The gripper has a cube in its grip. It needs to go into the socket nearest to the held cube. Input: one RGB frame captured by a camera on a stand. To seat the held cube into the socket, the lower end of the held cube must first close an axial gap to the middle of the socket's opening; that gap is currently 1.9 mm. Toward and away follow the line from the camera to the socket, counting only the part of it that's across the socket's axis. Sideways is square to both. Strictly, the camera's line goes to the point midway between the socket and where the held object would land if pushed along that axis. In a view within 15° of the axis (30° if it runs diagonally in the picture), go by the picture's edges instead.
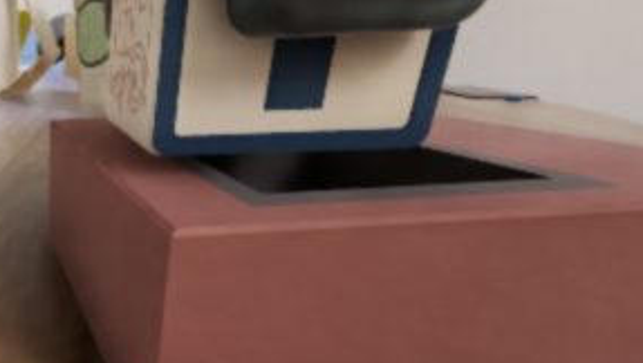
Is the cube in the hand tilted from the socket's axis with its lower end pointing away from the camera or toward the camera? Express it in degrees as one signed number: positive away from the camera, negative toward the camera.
-1
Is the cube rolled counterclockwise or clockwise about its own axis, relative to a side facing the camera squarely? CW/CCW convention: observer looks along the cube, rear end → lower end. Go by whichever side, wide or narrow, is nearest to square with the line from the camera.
counterclockwise
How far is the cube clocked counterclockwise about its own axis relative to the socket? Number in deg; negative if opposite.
-6
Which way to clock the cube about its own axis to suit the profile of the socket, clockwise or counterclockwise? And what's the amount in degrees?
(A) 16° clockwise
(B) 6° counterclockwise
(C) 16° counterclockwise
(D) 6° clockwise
B
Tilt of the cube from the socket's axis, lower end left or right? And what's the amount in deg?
right, 1°
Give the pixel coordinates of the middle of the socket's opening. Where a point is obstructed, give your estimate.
(300, 149)
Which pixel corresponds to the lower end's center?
(225, 130)
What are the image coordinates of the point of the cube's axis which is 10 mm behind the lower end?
(233, 60)
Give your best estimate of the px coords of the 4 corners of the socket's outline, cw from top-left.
(141, 131), (322, 122), (561, 177), (262, 193)
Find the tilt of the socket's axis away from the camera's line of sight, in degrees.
77°
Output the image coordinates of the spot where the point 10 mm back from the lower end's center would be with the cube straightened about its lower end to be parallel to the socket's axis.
(235, 60)
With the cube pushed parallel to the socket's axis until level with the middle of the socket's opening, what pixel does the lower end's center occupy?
(223, 143)
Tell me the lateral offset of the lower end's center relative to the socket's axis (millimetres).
9.2 mm
